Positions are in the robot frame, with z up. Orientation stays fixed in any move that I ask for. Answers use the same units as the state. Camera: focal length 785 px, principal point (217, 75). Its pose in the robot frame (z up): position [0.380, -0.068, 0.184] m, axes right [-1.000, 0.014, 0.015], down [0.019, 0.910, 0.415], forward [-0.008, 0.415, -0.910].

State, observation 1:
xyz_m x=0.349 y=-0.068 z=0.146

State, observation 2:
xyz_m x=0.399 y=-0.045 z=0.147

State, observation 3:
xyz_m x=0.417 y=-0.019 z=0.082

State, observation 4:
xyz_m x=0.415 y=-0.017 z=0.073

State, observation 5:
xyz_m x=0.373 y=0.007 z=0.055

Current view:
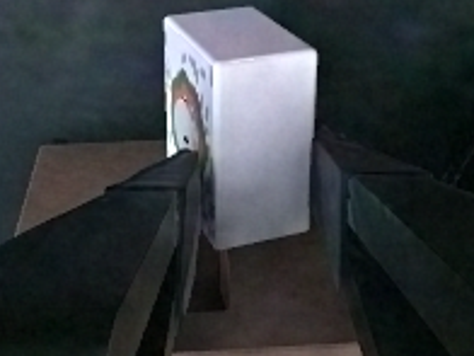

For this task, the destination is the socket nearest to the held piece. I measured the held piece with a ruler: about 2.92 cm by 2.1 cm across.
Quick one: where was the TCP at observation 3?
x=0.417 y=-0.019 z=0.082
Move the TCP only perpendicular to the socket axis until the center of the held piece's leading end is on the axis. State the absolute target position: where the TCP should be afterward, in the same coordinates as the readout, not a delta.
x=0.385 y=0.007 z=0.057
